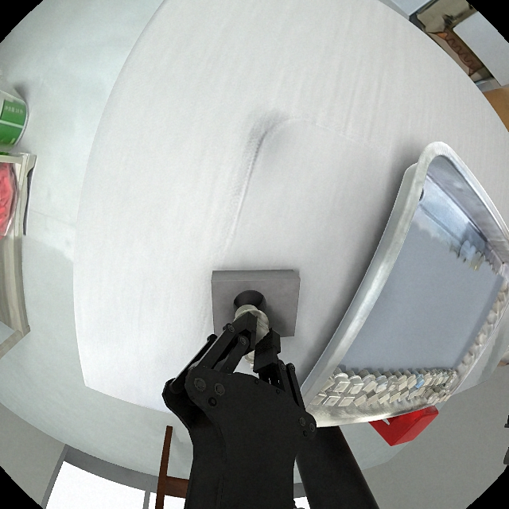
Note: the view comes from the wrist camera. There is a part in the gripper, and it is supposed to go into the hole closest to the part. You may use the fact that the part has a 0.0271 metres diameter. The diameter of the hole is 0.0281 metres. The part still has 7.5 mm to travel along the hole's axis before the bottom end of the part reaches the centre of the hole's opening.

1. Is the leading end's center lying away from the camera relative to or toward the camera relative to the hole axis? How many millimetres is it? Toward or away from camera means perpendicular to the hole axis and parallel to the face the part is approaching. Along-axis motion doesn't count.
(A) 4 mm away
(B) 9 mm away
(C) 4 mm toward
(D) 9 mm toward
A
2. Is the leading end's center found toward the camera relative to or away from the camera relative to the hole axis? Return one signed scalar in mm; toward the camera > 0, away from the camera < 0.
-4
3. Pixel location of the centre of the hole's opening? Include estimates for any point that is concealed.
(249, 305)
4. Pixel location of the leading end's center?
(246, 314)
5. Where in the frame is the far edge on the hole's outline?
(252, 319)
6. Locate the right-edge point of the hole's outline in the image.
(266, 301)
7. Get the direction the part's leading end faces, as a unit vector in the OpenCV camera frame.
[-0.20, -0.25, 0.95]
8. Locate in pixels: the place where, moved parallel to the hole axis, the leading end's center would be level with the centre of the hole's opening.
(246, 310)
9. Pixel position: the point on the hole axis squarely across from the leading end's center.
(250, 309)
